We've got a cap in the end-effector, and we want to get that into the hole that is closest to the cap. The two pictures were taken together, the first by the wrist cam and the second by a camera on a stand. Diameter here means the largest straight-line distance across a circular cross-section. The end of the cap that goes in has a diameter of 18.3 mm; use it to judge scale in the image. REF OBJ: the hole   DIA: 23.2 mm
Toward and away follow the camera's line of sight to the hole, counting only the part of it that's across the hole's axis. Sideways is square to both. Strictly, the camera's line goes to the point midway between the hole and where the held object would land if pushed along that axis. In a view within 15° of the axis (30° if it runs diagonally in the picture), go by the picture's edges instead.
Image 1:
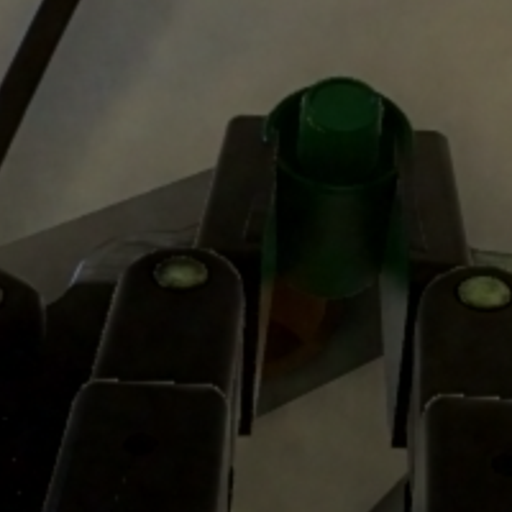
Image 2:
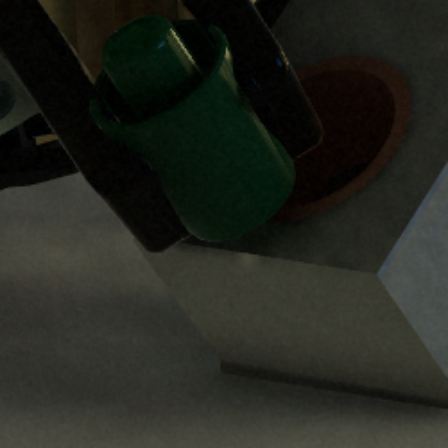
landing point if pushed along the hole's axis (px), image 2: (252, 212)
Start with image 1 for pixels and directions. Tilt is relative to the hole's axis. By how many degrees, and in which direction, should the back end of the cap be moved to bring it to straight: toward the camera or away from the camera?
4°, away from the camera
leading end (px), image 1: (328, 251)
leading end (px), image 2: (241, 197)
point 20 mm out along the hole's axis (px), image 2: (239, 32)
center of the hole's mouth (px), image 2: (311, 138)
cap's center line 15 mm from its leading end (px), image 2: (183, 113)
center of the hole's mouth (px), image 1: (237, 294)
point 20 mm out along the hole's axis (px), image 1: (243, 180)
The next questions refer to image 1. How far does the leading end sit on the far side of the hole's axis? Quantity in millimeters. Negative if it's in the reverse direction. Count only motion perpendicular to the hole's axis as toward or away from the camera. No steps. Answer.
5.4
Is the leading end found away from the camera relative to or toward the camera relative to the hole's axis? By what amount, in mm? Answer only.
5.4 mm away
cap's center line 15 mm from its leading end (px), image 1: (335, 174)
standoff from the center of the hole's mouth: 3.0 mm
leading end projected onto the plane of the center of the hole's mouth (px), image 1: (326, 267)
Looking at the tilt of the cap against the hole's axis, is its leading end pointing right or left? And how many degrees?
0°
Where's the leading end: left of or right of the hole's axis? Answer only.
right
